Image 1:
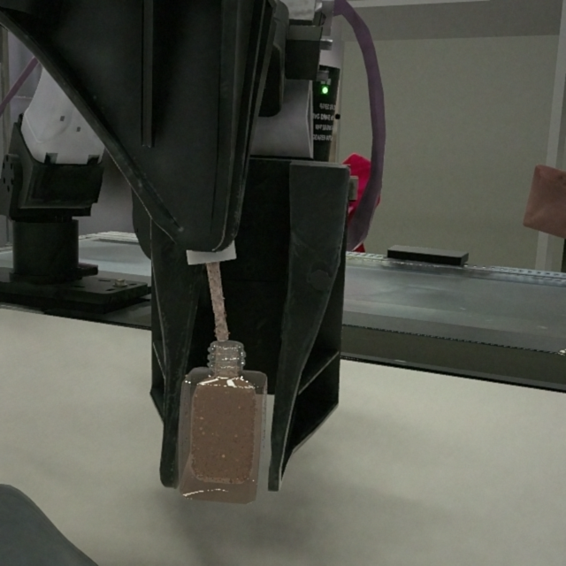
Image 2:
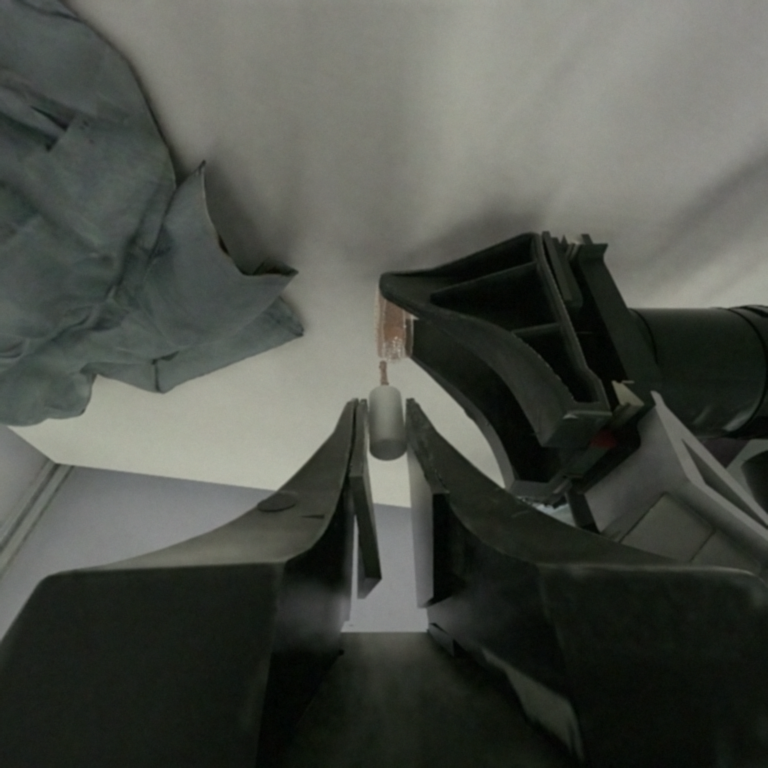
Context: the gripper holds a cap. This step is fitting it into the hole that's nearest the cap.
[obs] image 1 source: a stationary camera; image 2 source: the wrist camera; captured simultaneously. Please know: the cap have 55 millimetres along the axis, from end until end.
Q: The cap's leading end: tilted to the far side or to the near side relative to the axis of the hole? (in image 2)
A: far side

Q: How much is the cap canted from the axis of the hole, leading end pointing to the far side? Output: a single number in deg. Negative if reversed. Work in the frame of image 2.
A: 10

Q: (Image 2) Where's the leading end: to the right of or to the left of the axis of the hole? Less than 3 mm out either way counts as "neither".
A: left

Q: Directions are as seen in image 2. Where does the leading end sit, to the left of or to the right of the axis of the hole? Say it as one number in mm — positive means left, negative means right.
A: 5

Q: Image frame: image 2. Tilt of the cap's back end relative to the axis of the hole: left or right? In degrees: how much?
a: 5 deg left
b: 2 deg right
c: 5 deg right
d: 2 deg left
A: c

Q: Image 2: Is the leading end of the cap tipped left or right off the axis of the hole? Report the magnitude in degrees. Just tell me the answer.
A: 5 deg left
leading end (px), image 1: (224, 341)
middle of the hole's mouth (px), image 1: (226, 344)
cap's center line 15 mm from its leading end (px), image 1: (217, 293)
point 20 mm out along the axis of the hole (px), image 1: (228, 282)
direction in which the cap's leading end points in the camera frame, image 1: [0.13, 0.99, 0.07]
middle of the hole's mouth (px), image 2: (393, 358)
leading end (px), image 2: (382, 362)
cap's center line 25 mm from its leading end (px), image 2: (384, 397)
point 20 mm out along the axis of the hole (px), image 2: (392, 390)
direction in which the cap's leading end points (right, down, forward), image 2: [-0.04, -0.68, 0.74]
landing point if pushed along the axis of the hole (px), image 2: (383, 358)
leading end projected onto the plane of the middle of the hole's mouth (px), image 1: (223, 349)
